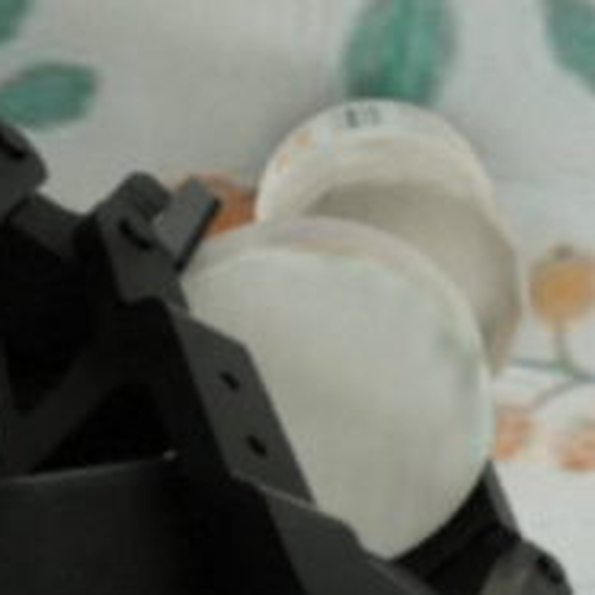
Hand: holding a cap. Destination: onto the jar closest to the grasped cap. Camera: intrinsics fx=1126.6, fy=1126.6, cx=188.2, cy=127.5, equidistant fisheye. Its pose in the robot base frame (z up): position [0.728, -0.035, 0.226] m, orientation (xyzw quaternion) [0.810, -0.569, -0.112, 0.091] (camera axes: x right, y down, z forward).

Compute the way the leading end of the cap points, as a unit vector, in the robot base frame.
[0.01, -0.01, -1.00]
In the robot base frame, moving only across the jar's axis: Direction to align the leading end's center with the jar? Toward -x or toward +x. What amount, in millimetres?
+x, 6 mm
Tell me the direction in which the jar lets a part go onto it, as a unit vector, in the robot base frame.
[0.00, 0.00, -1.00]
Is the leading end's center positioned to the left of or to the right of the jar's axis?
left
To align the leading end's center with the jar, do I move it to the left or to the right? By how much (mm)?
right, 16 mm
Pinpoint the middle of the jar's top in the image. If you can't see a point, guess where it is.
(393, 307)
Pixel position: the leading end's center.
(302, 386)
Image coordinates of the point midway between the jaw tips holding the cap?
(292, 338)
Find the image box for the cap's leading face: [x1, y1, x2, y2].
[120, 216, 484, 533]
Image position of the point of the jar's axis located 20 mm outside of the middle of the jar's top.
(404, 361)
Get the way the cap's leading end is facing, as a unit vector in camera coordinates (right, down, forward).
[0.09, -0.28, 0.96]
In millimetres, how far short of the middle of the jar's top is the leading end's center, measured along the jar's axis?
27 mm
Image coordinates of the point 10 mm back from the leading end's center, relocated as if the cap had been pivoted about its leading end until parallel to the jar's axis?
(303, 421)
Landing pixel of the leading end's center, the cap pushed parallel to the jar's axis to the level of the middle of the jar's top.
(300, 309)
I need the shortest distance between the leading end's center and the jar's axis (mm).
16 mm
